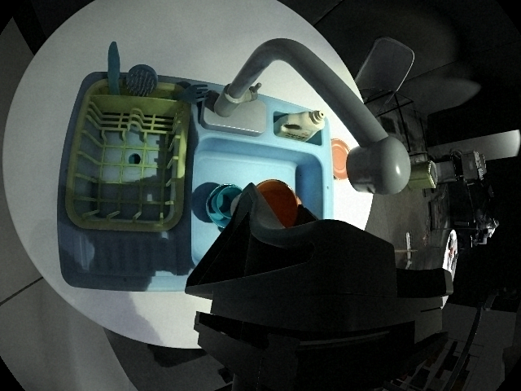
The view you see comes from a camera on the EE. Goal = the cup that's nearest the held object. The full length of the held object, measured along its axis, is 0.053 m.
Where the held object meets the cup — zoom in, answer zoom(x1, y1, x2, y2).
zoom(170, 150, 300, 280)
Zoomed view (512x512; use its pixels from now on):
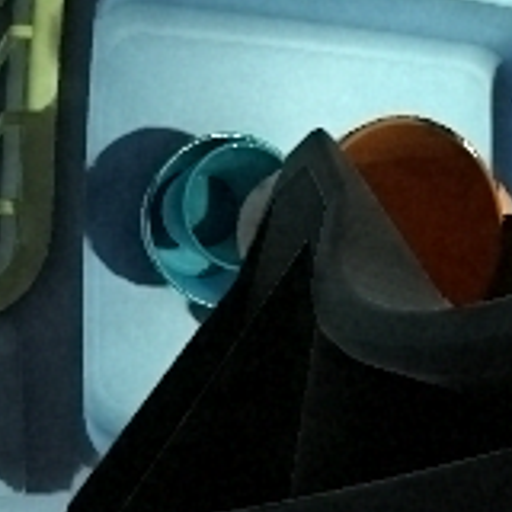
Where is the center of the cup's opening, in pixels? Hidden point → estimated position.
(245, 206)
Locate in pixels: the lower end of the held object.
(296, 234)
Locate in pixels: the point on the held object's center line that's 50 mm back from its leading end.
(405, 230)
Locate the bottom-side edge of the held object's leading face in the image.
(301, 298)
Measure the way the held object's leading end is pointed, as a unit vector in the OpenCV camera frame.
[-0.45, 0.07, 0.89]
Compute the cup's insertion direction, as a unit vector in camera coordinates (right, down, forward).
[-0.44, 0.06, 0.89]
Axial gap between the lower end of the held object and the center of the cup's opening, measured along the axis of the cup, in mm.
Can't tell exactly from this far: about 53 to 81 mm. A closer look would settle it.
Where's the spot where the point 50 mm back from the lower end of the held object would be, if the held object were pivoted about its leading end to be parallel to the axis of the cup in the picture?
(403, 233)
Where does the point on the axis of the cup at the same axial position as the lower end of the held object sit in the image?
(337, 196)
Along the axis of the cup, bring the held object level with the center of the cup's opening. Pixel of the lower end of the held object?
(213, 234)
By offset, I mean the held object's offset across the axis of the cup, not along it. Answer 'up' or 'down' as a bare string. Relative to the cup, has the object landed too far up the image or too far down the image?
down
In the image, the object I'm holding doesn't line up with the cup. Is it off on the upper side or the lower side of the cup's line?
lower
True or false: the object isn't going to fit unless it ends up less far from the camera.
False
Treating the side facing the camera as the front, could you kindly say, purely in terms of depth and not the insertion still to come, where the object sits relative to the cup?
In front of it
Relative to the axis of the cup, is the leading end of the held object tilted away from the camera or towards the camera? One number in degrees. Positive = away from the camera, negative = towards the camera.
-1
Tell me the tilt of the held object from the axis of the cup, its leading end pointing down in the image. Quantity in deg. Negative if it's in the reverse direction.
1
